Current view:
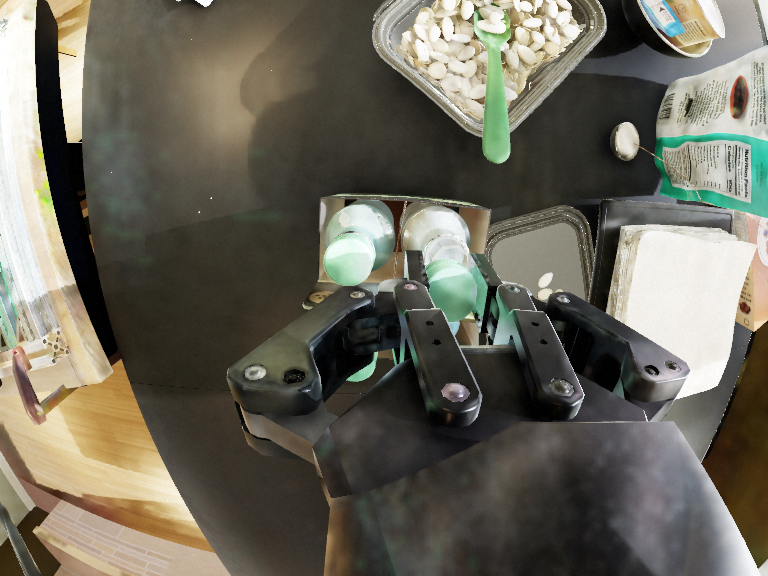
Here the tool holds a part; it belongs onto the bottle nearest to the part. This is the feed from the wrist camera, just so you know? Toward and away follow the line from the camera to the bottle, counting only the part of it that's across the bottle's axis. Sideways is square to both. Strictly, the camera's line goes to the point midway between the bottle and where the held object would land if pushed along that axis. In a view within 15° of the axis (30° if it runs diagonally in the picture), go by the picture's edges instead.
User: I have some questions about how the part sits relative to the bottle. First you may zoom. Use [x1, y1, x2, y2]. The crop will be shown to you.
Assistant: [380, 230, 480, 330]
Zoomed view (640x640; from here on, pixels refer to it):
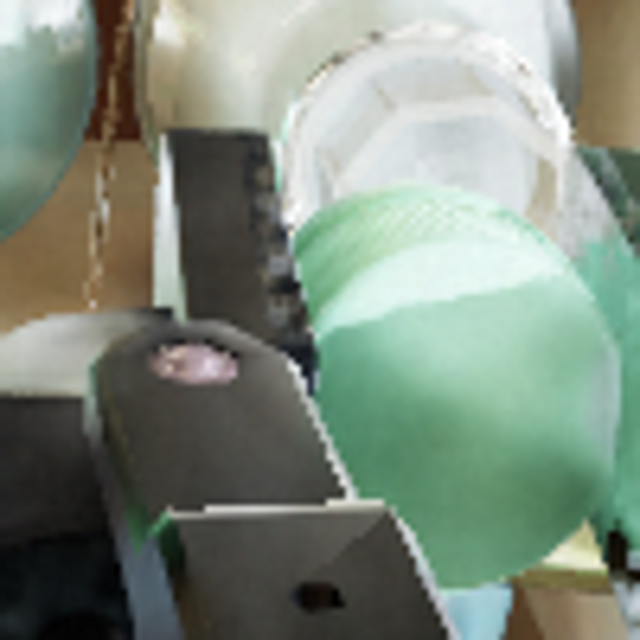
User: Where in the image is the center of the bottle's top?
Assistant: (457, 220)
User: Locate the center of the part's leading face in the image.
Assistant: (406, 346)
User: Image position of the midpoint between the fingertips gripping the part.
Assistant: (402, 264)
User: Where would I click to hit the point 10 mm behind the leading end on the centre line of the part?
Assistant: (429, 385)
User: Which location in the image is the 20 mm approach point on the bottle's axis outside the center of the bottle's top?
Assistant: (500, 287)
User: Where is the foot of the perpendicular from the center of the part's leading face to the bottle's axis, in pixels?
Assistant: (491, 273)
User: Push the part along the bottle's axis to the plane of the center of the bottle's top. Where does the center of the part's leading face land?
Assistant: (379, 287)
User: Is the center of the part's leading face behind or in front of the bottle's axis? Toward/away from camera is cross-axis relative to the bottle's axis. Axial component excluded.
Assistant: Behind
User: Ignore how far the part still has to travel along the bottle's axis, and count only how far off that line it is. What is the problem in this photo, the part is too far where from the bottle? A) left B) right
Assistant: A
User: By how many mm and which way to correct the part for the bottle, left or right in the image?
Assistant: 8.0 mm right
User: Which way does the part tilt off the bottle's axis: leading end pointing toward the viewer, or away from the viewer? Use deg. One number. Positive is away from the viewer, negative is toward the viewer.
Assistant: 1
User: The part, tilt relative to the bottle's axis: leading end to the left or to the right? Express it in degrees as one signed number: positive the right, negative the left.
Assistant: -2
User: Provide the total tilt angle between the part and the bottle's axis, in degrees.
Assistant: 2
